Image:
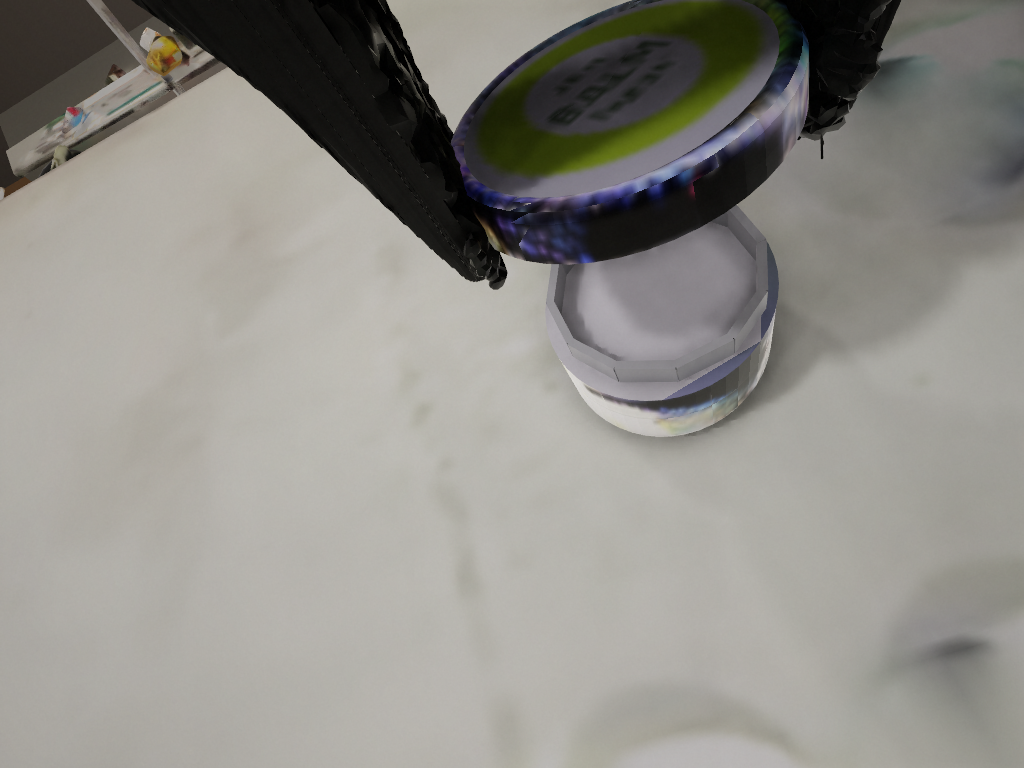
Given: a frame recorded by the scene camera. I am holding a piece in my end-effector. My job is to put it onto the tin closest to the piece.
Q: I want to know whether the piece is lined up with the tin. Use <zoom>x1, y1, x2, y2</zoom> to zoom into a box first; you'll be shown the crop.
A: <zoom>310, 0, 830, 520</zoom>
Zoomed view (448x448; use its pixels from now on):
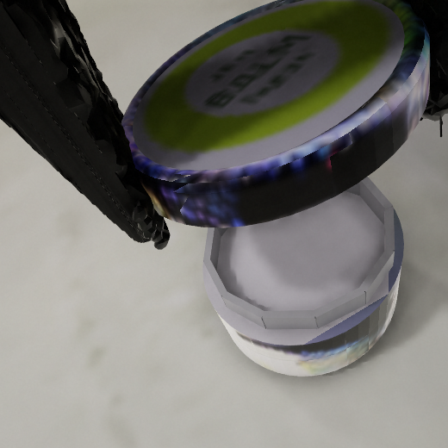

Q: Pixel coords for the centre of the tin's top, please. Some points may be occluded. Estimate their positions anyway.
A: [293, 234]

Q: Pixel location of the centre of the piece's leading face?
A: [267, 120]

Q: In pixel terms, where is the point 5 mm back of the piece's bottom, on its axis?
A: [259, 86]

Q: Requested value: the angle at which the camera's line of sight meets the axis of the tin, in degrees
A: 36°

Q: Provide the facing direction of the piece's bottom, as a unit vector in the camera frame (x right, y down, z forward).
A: [0.37, 0.56, 0.74]

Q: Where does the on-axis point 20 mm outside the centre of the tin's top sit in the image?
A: [277, 158]

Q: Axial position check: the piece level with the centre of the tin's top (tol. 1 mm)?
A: no

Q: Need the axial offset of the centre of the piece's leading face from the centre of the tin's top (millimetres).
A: 27.4 mm

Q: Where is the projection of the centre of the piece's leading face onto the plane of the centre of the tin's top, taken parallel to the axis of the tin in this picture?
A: [292, 233]

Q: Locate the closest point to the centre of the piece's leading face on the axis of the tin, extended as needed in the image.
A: [269, 121]

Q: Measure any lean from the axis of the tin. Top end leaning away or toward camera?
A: away

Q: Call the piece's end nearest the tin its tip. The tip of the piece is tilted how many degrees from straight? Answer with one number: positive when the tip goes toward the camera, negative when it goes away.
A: +11°

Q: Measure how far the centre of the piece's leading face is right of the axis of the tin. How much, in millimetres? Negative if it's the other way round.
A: -0.2

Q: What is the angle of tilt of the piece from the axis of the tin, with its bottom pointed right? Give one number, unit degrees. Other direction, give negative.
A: +2

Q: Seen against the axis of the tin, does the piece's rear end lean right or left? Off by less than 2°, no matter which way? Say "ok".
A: ok
